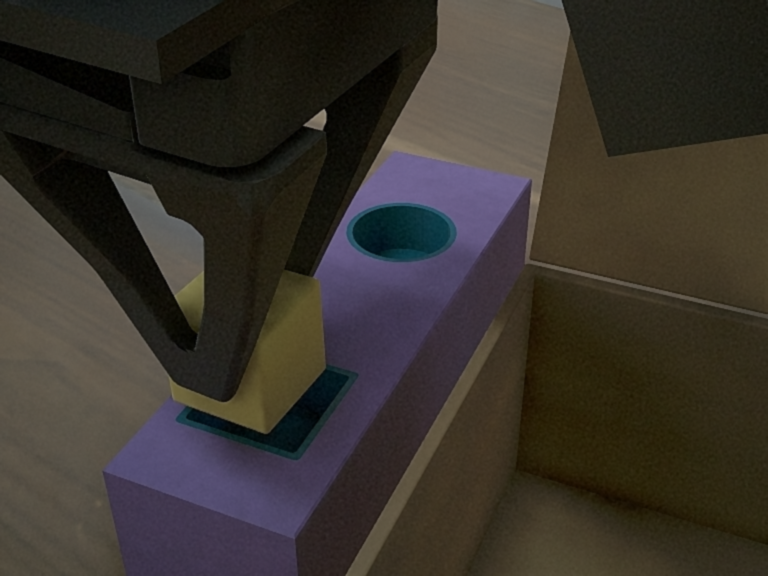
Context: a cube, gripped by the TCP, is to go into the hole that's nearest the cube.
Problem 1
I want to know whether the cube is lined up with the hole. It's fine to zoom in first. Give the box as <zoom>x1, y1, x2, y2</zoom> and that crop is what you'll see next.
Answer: <zoom>80, 166, 490, 576</zoom>
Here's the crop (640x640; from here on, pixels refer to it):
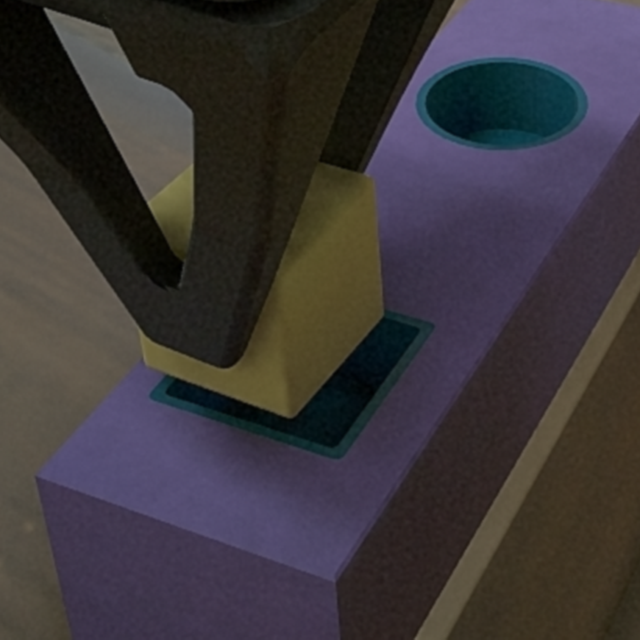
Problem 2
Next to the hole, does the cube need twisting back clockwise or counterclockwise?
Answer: counterclockwise
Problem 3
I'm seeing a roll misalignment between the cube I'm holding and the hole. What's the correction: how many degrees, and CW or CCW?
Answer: 3.6° CCW
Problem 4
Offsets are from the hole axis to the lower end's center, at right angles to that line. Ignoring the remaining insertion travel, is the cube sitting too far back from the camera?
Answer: Yes.
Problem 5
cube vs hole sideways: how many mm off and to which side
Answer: 3.9 mm, left
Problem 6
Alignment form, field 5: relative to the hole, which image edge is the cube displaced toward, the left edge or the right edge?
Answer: Left edge
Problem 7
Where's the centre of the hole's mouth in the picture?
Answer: (295, 360)
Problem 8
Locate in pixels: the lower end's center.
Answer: (266, 341)
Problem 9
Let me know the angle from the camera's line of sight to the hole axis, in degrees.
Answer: 48.7 degrees
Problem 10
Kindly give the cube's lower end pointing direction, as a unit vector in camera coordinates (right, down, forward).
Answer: [0.02, 0.82, 0.57]
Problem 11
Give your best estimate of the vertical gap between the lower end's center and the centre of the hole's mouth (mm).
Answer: 3.6 mm
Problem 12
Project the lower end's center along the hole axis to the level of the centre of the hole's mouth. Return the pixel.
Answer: (268, 360)
